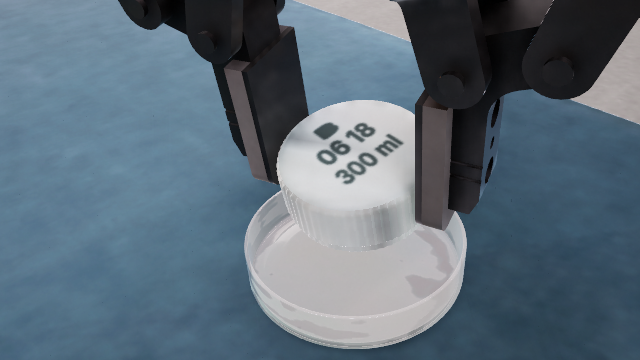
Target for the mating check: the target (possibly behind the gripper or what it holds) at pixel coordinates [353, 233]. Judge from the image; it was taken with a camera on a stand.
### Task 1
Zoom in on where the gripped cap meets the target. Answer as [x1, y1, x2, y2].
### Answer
[210, 0, 570, 360]
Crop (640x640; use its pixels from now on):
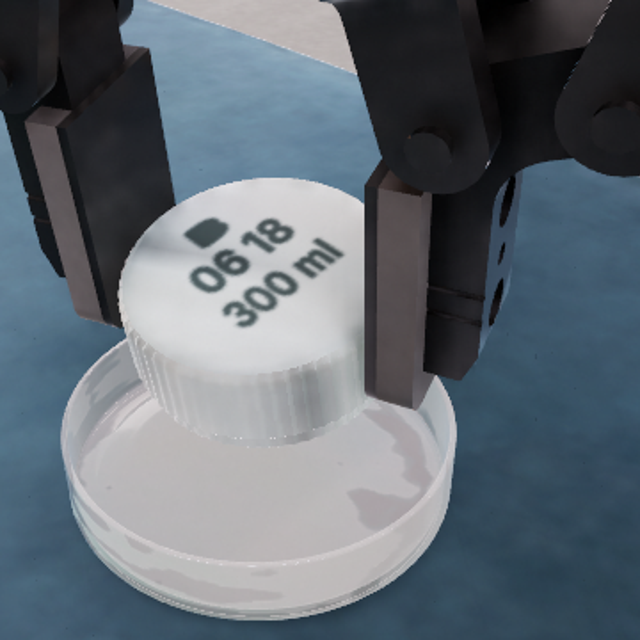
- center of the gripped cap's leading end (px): (269, 345)
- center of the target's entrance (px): (255, 415)
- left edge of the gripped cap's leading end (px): (144, 357)
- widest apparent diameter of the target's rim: 383 px
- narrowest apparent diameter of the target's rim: 254 px
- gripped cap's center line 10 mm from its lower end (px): (261, 300)
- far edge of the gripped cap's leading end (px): (263, 257)
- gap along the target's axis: 9 mm
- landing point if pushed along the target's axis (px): (270, 388)
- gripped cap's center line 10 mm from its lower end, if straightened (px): (268, 291)

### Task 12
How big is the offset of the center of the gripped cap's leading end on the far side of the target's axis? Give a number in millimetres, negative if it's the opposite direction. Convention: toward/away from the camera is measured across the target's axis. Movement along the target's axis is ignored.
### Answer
+6

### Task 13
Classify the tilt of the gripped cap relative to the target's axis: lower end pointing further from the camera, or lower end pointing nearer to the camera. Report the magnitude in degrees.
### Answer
further, 11°
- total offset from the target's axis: 7 mm
